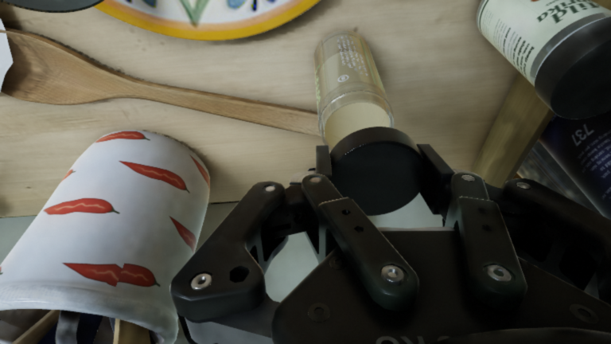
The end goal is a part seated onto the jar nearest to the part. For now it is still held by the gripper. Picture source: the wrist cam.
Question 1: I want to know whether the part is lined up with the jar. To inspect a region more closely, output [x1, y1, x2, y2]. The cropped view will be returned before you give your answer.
[290, 60, 480, 250]
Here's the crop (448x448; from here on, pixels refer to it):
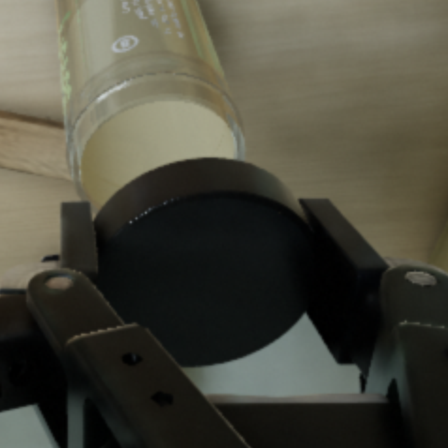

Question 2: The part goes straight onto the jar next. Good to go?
Not yet. Tilt the part's back end 8° away from the viewer, pivoting on its leading end. Shift the part 4 mm to the left. Then guide it straight on.

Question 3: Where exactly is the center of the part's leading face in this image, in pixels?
(192, 252)

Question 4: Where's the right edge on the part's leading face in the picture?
(305, 225)

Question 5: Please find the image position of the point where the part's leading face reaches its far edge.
(210, 328)

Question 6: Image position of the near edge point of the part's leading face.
(172, 161)

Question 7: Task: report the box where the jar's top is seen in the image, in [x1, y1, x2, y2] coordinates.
[72, 94, 246, 229]

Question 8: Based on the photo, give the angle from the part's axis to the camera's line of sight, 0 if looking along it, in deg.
39

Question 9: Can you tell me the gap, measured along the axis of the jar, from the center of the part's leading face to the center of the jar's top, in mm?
33

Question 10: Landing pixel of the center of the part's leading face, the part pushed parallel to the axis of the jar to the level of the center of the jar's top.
(171, 163)

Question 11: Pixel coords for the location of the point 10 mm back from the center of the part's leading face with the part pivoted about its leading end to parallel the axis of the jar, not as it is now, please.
(200, 285)

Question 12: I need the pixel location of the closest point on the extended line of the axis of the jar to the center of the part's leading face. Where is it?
(177, 257)
